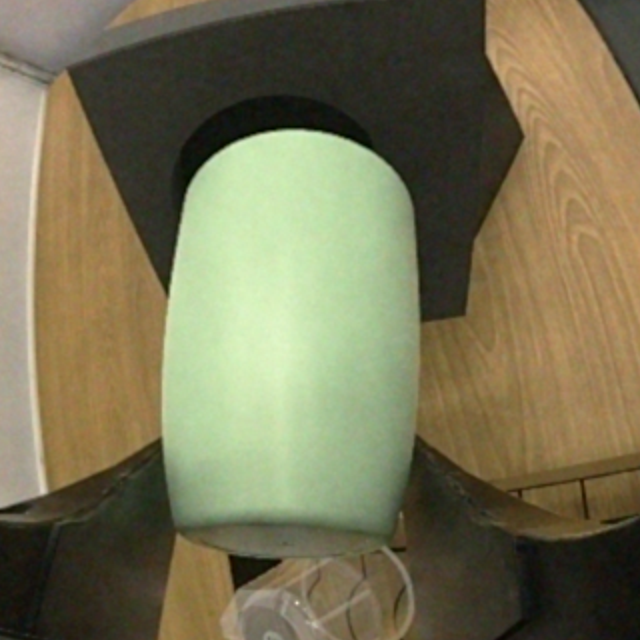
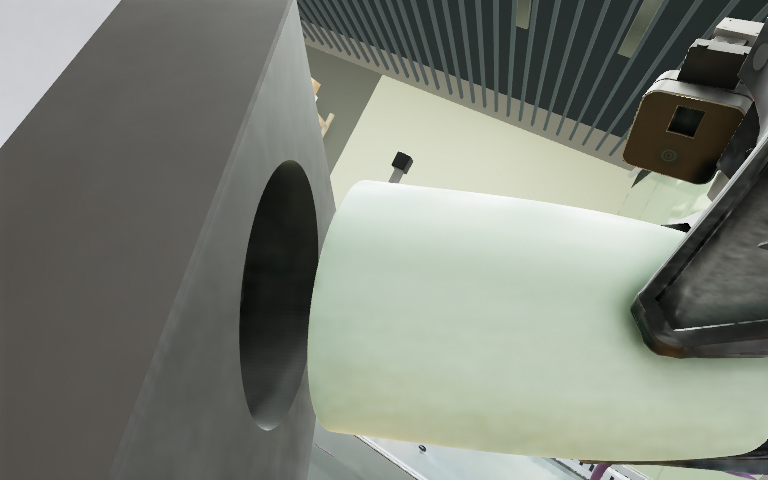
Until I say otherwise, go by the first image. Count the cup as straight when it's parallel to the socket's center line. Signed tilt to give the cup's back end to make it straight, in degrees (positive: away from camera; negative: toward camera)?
-8°
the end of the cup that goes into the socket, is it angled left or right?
right
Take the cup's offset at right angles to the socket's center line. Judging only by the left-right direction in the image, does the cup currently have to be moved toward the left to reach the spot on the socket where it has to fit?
Yes
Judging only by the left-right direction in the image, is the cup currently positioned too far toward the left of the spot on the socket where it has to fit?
No
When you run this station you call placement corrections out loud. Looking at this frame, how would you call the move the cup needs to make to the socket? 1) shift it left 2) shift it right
1
